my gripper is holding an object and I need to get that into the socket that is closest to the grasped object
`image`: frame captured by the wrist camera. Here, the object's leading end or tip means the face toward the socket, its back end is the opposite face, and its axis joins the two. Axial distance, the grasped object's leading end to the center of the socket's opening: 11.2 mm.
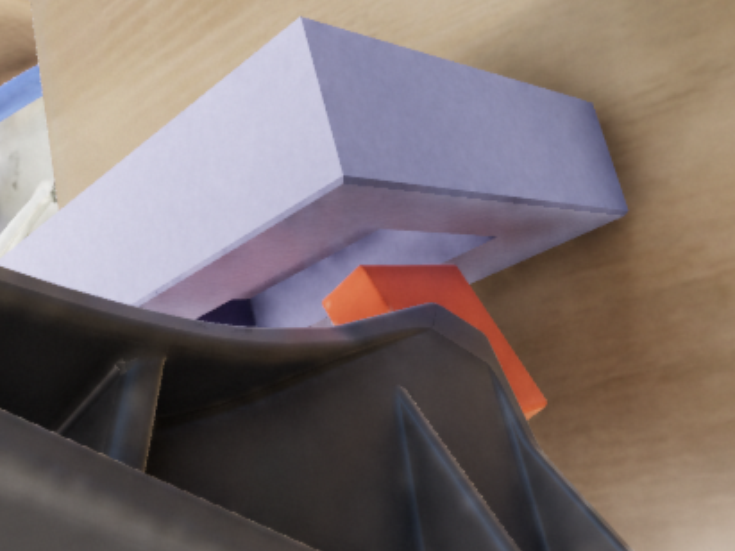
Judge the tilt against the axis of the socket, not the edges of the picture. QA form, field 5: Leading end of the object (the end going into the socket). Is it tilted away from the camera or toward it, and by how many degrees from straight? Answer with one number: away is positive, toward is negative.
8°
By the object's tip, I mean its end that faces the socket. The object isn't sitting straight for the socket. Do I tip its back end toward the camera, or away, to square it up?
Away
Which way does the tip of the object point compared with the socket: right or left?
Left
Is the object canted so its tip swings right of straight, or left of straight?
Left
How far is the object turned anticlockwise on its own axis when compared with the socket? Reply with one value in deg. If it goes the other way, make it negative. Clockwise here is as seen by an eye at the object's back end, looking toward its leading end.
-6
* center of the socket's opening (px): (301, 300)
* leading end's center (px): (297, 365)
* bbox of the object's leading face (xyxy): [143, 261, 455, 467]
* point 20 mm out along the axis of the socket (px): (329, 409)
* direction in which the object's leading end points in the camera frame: [-0.51, -0.81, 0.31]
